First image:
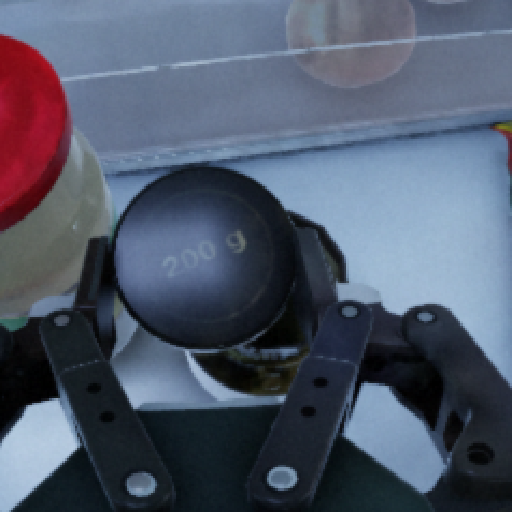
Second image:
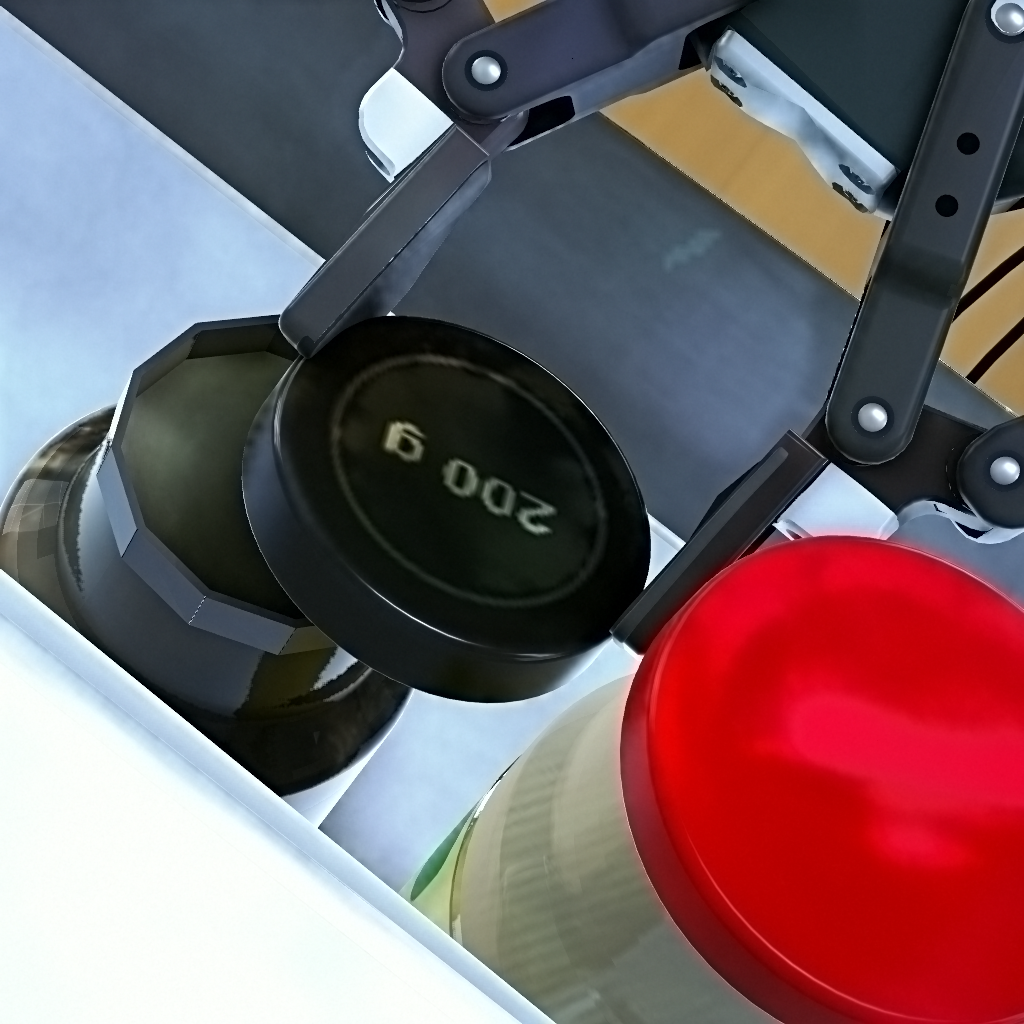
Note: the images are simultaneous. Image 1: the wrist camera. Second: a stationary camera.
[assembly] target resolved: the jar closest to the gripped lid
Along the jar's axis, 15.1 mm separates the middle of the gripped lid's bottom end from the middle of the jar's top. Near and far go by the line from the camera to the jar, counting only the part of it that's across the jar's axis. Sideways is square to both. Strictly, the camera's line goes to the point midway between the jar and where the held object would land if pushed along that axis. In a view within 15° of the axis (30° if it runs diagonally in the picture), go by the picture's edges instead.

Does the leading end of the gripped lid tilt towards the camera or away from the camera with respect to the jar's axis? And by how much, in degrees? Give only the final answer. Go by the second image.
towards, 10 deg
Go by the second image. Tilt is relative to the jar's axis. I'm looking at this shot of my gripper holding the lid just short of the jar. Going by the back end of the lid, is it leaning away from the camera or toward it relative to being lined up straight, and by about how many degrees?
Away from the camera, 10°
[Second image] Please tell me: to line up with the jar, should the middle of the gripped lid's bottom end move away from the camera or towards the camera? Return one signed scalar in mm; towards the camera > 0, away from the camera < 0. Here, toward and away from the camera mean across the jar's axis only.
-5.6
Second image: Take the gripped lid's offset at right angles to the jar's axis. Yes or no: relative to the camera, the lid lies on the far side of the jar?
No
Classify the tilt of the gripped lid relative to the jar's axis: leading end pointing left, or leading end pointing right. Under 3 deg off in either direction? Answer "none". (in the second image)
none
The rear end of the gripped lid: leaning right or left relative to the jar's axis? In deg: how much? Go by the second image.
right, 2 deg
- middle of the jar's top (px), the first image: x=273, y=276
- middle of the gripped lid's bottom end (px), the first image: x=205, y=262
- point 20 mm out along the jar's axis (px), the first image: x=277, y=255
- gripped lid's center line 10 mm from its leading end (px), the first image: x=204, y=255
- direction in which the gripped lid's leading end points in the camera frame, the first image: [-0.02, 0.37, 0.93]
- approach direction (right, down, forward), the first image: [-0.01, 0.53, 0.85]
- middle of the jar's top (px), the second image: x=288, y=467
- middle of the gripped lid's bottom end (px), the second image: x=433, y=526
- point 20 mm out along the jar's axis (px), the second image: x=330, y=397
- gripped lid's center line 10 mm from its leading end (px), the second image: x=464, y=486
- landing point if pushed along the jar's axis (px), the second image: x=398, y=576
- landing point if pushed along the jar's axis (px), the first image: x=206, y=277
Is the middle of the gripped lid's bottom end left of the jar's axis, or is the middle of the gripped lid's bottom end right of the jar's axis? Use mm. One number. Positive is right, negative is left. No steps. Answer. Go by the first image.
-22.6
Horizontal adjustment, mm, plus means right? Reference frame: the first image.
22.6 mm
